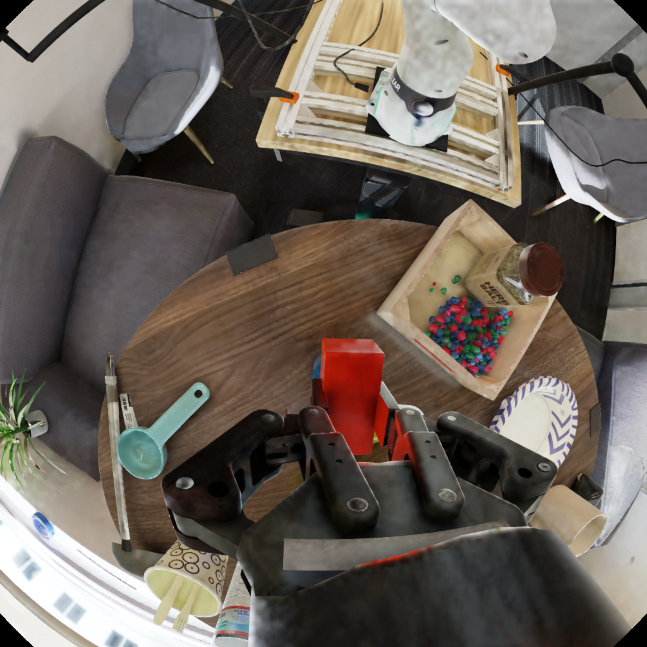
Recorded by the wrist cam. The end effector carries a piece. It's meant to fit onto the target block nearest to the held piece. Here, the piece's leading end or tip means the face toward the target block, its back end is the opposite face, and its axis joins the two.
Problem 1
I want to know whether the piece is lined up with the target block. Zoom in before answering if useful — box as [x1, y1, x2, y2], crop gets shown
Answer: [250, 320, 400, 470]
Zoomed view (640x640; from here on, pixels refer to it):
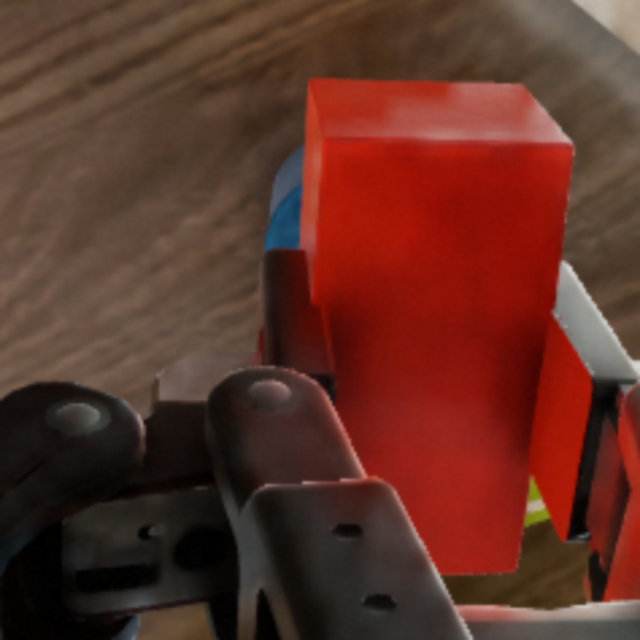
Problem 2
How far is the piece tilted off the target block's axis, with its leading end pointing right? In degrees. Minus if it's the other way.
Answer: -4
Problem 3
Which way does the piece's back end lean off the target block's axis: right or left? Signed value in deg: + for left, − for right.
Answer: -4
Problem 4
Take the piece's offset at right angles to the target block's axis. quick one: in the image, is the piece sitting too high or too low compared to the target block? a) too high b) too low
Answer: a
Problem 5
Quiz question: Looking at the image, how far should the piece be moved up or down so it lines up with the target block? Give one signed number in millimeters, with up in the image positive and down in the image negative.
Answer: -8 mm
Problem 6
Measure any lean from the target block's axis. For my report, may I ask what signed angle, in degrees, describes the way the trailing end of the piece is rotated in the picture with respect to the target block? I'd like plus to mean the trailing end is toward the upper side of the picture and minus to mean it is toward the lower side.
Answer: -9°
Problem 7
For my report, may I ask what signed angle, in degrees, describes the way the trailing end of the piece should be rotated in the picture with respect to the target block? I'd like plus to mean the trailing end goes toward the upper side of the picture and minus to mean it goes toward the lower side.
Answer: +9°
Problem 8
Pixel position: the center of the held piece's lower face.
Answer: (400, 283)
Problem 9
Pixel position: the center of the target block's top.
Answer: (341, 249)
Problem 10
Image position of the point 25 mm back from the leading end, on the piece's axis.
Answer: (427, 362)
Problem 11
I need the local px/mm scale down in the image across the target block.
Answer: 5.1
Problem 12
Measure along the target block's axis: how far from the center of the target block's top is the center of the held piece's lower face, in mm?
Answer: Can't tell exactly when looking along the axis: roughly 43 to 68 mm. A side view would help.
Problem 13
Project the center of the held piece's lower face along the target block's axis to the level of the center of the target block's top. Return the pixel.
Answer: (376, 206)
